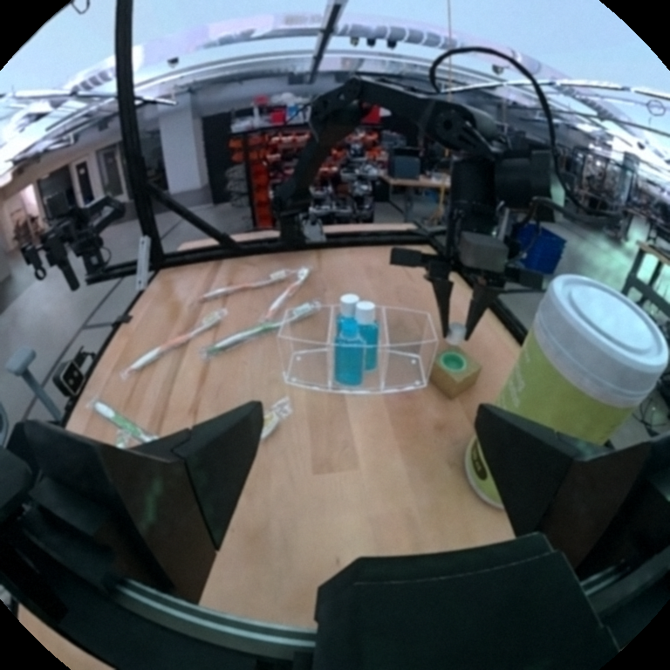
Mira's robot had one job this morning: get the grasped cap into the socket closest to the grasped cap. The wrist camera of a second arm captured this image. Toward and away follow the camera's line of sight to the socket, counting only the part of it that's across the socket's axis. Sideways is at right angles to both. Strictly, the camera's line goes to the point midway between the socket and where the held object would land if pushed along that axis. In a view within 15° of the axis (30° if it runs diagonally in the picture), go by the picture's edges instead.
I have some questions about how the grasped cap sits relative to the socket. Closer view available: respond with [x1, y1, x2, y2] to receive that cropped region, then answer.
[400, 300, 500, 400]
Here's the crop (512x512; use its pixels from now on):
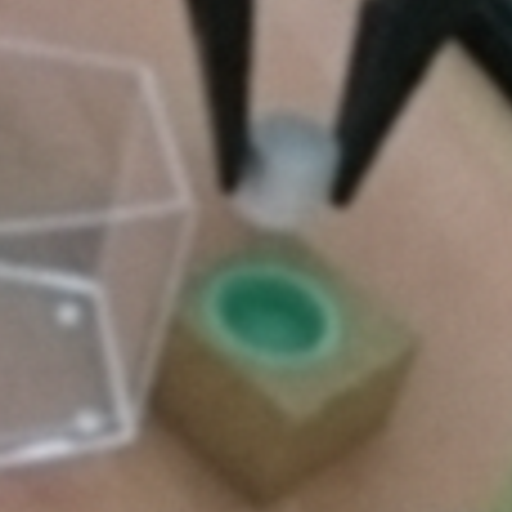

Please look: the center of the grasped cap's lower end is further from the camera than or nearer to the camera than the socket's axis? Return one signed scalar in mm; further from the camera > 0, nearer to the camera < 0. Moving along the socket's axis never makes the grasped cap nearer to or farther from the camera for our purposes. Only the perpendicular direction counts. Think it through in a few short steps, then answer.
Bottom at (276, 199), socket at (272, 313)
Gap along the axis ≈ 27.5 mm
Pushed straight in, it lands at (250, 283)
Its miss has a component of 22.1 px further from the camera
Scale that way ≈ 2.61 px/mm
Offset = 22.1 / 2.61 = 8.5 mm
=> 8.5

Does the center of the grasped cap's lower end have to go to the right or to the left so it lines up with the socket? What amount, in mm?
7.7 mm right

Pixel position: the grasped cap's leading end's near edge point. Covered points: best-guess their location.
(266, 227)

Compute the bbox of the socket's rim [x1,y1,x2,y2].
[216, 274, 327, 355]

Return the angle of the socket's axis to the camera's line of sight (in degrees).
49

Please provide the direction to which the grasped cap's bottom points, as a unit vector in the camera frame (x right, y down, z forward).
[0.01, 0.77, 0.63]

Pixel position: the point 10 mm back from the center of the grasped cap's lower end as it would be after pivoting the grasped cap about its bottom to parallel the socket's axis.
(285, 166)
